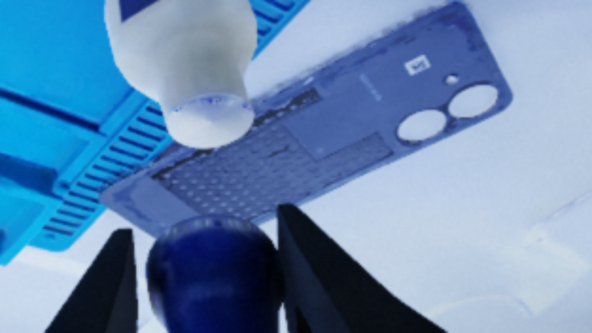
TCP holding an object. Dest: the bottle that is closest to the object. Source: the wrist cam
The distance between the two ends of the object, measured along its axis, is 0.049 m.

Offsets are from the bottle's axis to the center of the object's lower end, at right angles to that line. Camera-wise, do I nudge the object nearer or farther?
nearer
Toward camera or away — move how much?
4.8 mm toward the camera.
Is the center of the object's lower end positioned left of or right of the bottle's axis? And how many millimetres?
4.3 mm left
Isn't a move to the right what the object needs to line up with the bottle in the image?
Yes
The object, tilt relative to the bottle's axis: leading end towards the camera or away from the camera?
away
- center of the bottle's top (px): (210, 122)
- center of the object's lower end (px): (211, 264)
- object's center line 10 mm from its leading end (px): (220, 316)
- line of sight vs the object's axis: 45°
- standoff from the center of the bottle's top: 25.1 mm
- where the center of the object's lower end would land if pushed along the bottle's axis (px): (192, 141)
